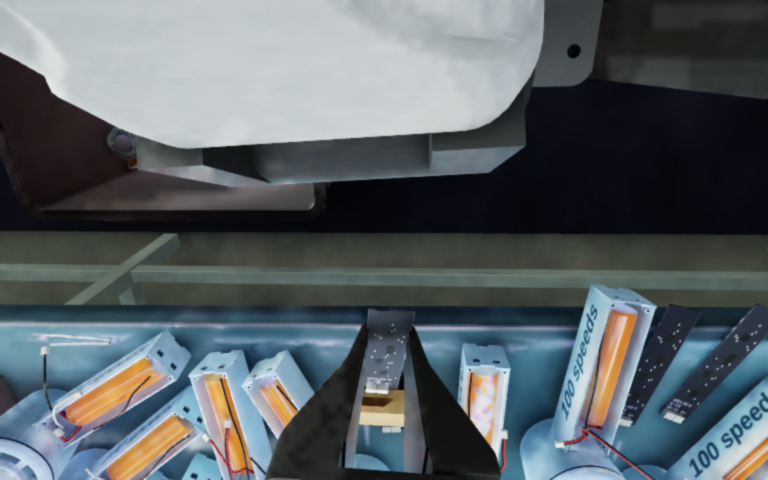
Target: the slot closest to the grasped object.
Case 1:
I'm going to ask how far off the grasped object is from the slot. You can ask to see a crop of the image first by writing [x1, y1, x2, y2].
[330, 330, 430, 430]
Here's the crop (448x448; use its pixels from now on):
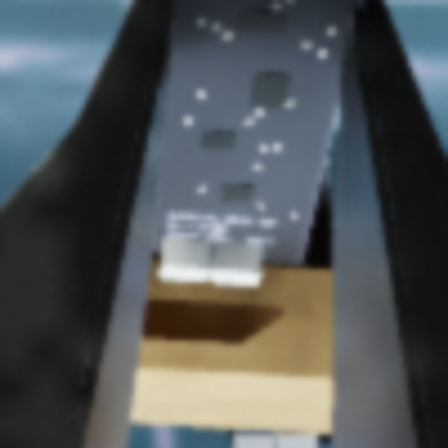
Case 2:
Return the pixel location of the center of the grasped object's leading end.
[226, 268]
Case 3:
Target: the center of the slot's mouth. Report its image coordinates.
[209, 321]
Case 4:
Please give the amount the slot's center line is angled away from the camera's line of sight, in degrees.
18°
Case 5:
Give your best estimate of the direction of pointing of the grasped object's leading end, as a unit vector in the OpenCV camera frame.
[-0.06, 0.61, 0.79]
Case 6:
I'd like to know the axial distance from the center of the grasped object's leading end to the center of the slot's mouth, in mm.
13 mm
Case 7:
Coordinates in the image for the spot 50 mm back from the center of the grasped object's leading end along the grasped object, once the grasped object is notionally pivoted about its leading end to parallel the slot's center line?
[214, 110]
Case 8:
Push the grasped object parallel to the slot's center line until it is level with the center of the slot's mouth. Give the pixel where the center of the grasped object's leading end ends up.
[229, 302]
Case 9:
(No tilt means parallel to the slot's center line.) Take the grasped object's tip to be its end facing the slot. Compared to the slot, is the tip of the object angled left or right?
Left.
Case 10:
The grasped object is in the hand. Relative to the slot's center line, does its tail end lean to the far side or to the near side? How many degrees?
near side, 1°
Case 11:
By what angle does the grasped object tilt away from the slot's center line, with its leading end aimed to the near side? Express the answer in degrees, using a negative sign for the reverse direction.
-1
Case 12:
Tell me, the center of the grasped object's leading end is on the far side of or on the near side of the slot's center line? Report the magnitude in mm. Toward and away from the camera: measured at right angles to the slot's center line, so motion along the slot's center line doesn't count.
far side, 2 mm
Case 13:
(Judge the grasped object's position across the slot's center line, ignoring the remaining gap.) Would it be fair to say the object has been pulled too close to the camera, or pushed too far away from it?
pushed
